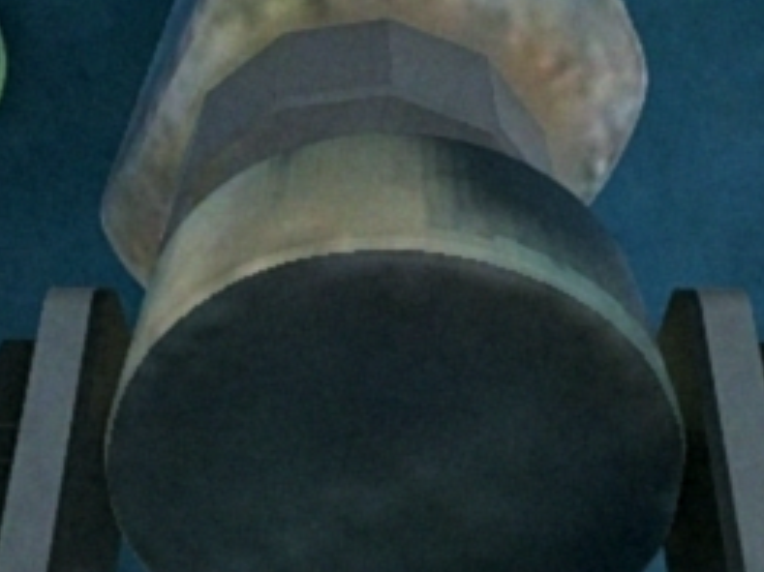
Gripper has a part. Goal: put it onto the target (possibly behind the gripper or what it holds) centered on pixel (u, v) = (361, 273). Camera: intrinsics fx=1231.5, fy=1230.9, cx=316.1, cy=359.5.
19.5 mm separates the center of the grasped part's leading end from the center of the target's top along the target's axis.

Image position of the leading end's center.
(388, 359)

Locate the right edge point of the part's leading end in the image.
(642, 358)

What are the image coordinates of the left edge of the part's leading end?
(139, 359)

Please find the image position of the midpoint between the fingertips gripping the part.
(390, 344)

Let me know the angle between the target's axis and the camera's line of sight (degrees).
33

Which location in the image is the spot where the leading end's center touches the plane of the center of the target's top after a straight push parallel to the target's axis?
(387, 270)

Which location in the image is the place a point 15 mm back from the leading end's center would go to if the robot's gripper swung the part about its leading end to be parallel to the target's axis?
(390, 440)

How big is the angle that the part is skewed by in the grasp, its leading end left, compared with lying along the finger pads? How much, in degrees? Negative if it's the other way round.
0

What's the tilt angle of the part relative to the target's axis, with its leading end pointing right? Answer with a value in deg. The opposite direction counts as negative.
0

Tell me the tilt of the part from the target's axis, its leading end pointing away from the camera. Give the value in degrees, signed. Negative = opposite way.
1

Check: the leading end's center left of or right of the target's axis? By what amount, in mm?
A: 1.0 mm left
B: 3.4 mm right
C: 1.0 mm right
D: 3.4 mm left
B

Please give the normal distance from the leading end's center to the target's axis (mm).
3.4
